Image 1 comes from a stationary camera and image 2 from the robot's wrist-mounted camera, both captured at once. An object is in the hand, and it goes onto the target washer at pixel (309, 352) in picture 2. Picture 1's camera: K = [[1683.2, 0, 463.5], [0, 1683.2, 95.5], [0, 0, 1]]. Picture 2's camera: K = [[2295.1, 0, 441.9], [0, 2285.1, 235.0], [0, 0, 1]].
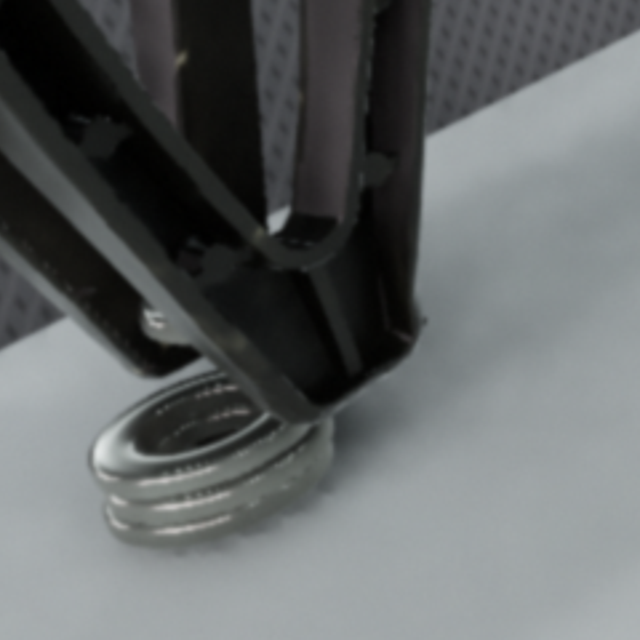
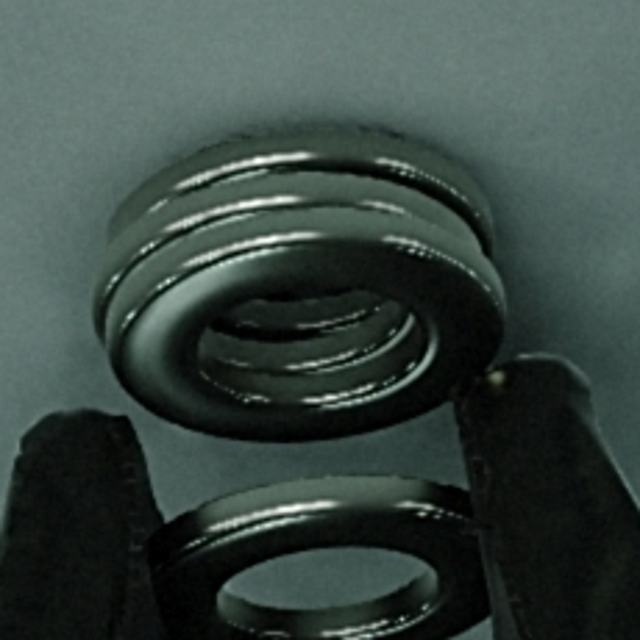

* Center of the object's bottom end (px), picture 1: (256, 293)
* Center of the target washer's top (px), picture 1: (200, 415)
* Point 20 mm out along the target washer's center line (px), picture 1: (126, 193)
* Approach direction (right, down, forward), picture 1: [0.26, 0.93, 0.25]
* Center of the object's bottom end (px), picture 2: (324, 561)
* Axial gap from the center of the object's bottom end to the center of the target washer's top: 7 mm
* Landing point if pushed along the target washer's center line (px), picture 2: (312, 431)
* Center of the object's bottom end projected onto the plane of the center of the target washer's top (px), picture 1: (281, 372)
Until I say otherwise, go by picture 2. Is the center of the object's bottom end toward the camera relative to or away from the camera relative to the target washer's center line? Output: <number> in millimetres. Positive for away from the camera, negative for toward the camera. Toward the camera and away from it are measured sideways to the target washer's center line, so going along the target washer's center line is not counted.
+8
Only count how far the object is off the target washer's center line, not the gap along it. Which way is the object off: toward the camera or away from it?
Away from the camera, 8 mm.
